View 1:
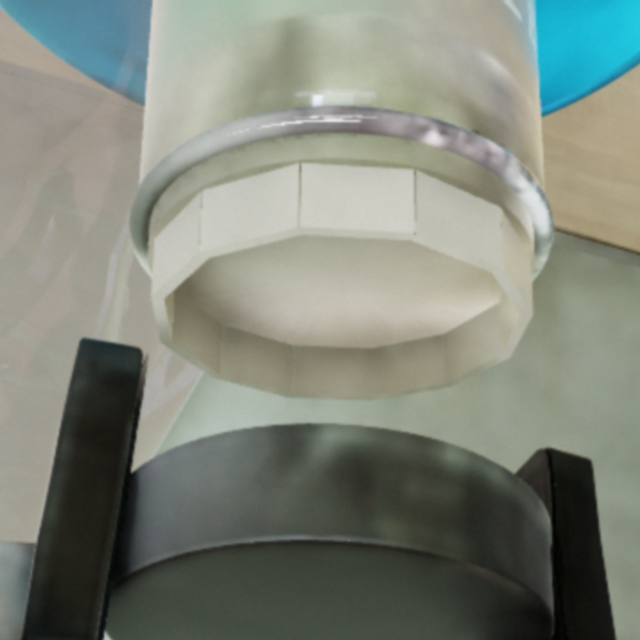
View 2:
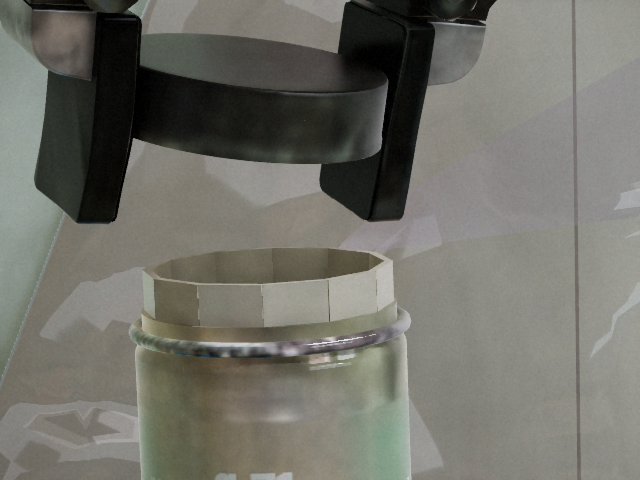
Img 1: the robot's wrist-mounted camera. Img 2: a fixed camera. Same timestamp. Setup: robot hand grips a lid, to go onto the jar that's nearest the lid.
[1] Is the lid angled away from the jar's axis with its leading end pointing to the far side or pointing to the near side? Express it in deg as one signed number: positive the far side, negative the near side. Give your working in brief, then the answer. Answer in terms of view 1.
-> Leading end at (331, 537)
10 mm back along its center line: (328, 618)
If it were straight, that would be at (331, 623)
The difference has a component of 3.1 px to the near side
At about 1.66 px/mm, that's 3.1 / 1.66 = 1.9 mm
Its rear end leans asin(1.9 / 10) = 11° that way, so its leading end points to the far side
Final answer: 11
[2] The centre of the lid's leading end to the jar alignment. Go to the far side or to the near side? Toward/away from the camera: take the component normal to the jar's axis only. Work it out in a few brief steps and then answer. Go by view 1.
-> View 1: leading end at (331, 537), jar at (341, 328)
View 2: leading end at (240, 129), jar at (267, 265)
Let g be the gap along the axis, d the offset away from view 1's camera, and s the offset to the right in view 1
s ≈ -0.9 mm
In view 1 it looks 23.8 mm out along the axis: 0.9 g + 0.44 d = 23.8
In view 2 it looks -3.6 mm across the axis (right is positive): -0.72 d - 0.69 s = -3.6
Solving: g = 23.6 mm, d = 5.9 mm
Final answer: near side
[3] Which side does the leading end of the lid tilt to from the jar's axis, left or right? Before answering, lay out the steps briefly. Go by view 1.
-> Leading end at (331, 537)
10 mm back along its center line: (328, 618)
If it were straight, that would be at (331, 623)
The difference has a component of 2.6 px left
At about 8.93 px/mm, that's 2.6 / 8.93 = 0.3 mm
Its rear end leans asin(0.3 / 10) = 2° that way, so its leading end points right
Final answer: right
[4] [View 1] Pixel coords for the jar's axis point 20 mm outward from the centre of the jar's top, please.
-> (340, 492)
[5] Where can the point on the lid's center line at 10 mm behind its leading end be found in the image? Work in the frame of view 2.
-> (247, 74)
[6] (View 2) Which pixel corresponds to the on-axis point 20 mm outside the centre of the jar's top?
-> (262, 152)
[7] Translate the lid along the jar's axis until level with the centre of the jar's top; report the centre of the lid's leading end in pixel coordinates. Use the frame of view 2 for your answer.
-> (246, 261)
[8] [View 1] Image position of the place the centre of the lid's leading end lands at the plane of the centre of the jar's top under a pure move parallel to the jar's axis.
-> (333, 350)
